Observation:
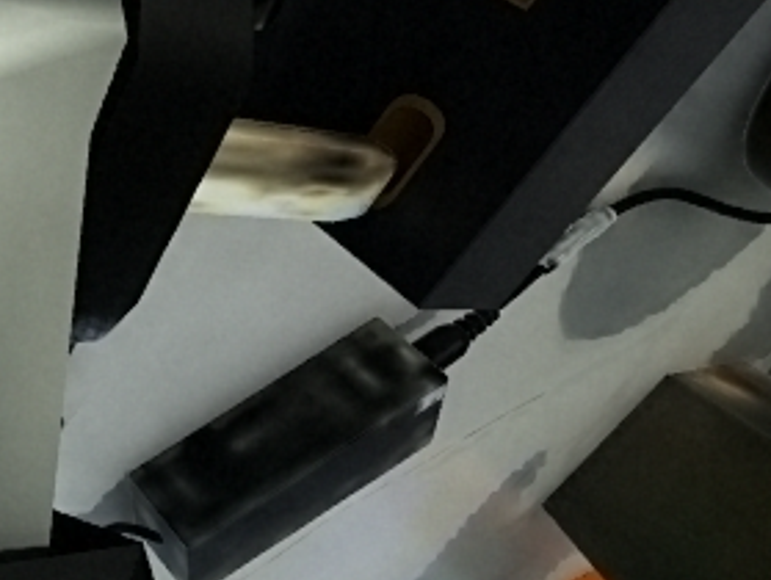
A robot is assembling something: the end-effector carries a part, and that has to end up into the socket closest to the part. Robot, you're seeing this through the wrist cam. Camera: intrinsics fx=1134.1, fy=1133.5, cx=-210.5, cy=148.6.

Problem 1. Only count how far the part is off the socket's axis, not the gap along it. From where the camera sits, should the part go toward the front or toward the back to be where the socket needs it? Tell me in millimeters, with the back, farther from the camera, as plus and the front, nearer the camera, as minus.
-2 mm
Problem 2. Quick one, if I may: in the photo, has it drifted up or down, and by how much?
Down, 7 mm
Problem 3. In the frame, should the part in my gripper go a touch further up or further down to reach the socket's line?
up
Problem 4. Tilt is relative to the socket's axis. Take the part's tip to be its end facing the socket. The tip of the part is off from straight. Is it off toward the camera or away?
toward
